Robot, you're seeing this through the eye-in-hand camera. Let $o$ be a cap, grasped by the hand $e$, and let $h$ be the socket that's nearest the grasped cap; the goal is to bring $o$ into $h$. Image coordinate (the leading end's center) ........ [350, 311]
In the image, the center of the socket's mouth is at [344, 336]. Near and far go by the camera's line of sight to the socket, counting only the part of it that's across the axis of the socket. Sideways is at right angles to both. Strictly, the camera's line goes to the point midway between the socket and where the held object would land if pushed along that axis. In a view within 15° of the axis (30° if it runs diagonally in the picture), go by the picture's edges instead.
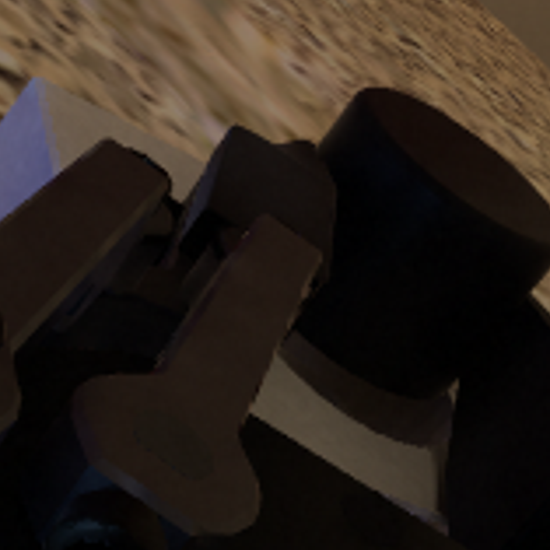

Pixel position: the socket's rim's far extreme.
[378, 299]
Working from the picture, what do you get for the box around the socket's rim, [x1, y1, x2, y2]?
[229, 235, 455, 447]
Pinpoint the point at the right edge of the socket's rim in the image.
[452, 434]
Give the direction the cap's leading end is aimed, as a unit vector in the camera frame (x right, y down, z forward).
[-0.56, 0.74, 0.37]
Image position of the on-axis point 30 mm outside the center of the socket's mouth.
[506, 159]
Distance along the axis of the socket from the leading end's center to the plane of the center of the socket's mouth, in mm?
2.3 mm
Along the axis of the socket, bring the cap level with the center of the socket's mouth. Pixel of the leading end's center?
[338, 324]
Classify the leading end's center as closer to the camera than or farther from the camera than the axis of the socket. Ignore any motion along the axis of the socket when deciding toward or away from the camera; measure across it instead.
Farther
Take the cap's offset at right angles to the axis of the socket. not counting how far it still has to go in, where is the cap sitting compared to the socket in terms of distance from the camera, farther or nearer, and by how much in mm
farther, 1.8 mm
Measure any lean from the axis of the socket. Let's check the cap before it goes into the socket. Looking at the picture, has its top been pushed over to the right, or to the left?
Left
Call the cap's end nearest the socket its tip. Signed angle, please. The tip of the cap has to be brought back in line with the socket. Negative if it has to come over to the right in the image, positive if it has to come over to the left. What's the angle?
4°
